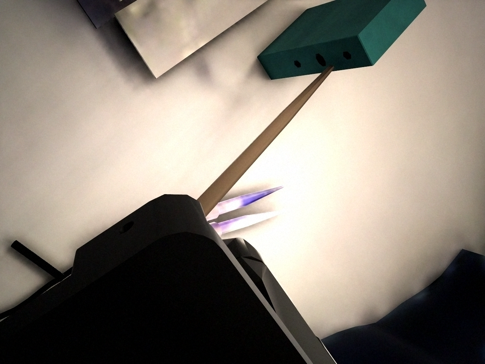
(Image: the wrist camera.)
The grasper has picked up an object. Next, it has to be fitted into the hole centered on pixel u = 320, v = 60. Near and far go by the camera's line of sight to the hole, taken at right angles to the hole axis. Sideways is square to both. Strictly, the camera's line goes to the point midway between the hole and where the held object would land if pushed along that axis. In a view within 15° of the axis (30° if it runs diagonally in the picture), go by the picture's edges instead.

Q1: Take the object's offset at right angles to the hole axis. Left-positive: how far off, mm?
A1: -5.8 mm
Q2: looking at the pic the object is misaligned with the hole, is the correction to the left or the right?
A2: to the left
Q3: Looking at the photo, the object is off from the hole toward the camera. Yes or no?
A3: Yes
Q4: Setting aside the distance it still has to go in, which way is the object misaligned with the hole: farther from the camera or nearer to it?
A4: Nearer
